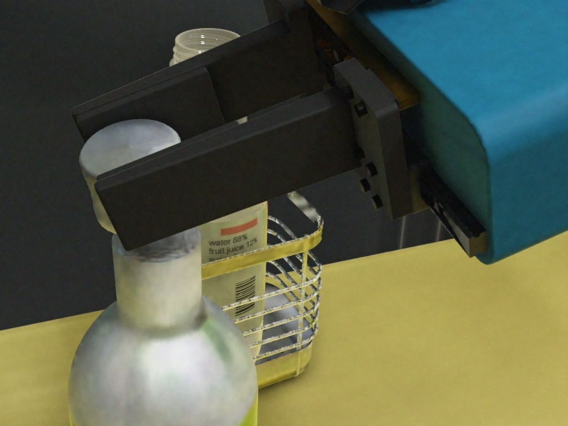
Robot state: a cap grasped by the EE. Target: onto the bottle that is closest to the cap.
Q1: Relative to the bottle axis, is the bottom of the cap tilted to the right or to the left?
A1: Right
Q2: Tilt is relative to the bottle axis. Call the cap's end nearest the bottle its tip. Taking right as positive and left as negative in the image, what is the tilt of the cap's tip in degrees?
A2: 8°
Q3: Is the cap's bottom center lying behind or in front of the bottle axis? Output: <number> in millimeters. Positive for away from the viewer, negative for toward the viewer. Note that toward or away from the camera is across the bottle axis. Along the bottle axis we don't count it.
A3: +1.2
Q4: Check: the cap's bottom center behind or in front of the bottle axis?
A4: Behind
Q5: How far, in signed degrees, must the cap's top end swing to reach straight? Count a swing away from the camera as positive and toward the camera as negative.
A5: +8°
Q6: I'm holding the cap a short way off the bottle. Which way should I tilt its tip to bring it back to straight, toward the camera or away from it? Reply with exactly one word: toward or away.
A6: toward
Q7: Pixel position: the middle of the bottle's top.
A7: (156, 238)
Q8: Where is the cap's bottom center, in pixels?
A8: (144, 206)
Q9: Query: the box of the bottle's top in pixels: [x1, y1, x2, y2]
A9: [112, 214, 200, 264]
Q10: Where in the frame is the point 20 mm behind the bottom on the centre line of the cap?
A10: (130, 153)
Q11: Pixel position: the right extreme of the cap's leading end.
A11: (192, 198)
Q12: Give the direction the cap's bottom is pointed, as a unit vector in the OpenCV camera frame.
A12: [0.08, 0.75, 0.65]
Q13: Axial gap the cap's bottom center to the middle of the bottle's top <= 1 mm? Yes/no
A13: No
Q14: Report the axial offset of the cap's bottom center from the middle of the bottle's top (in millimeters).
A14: 11.0 mm
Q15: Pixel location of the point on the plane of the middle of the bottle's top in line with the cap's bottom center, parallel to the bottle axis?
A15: (146, 236)
